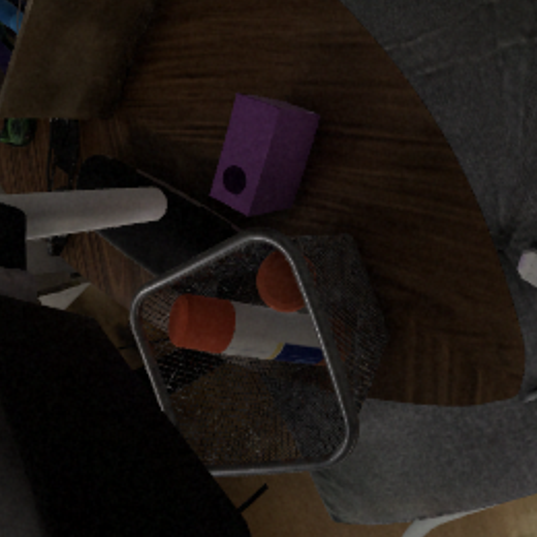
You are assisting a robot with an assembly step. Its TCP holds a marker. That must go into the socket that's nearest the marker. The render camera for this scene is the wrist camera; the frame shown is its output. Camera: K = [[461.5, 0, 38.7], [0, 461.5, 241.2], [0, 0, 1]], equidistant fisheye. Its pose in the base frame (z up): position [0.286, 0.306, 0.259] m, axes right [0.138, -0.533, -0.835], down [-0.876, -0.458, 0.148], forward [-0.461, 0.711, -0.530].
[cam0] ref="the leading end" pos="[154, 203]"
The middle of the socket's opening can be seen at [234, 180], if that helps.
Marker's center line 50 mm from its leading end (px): [64, 212]
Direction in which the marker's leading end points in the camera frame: [0.78, -0.12, 0.61]
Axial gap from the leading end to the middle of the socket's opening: 65.5 mm
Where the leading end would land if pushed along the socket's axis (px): [238, 192]
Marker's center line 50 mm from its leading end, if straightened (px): [56, 217]
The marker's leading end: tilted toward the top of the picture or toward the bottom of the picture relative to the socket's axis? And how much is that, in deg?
Down, 2°
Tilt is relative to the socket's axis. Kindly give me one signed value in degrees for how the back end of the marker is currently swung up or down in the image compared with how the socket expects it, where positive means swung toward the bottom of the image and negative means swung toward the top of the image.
-2°
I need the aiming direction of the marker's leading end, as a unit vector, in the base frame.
[-0.07, 0.07, -1.00]
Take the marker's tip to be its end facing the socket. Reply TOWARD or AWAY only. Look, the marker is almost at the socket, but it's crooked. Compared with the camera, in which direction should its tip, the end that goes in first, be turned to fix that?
TOWARD
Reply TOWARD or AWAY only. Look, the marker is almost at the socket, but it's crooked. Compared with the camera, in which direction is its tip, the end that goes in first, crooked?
AWAY
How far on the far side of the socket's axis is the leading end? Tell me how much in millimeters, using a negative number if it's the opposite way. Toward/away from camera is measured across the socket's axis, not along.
-1.9
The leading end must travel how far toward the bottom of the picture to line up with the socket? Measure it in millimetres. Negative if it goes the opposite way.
-6.4
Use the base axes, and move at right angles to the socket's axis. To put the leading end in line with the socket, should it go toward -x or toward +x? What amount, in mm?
+x, 4.7 mm
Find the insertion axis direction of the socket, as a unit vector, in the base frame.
[0.00, 0.00, -1.00]
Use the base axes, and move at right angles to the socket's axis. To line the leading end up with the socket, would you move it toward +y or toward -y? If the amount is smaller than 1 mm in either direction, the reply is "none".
+y
